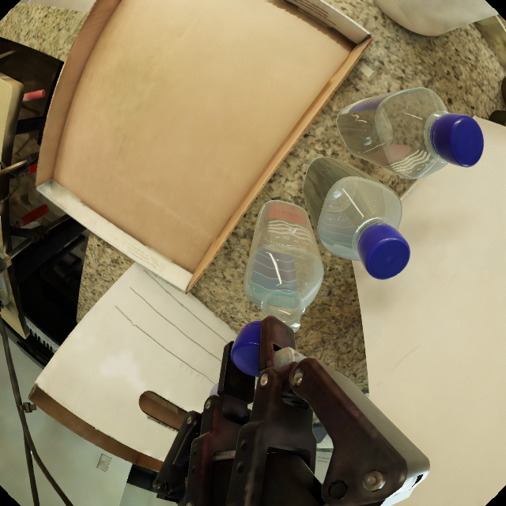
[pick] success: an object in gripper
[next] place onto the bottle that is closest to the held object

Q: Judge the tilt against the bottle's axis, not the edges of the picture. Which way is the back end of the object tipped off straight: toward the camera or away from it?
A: The back end is tipped toward the camera.
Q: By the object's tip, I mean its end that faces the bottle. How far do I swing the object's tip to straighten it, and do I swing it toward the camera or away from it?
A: 10°, toward the camera
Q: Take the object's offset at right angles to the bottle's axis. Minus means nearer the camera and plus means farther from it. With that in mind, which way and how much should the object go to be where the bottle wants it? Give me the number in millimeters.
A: +3 mm
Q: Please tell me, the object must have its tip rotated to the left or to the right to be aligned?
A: To the left.
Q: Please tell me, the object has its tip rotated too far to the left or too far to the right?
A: Too far to the right.
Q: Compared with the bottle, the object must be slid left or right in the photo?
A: Right
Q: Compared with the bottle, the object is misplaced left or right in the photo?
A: Left
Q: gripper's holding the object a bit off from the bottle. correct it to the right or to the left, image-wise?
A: to the right
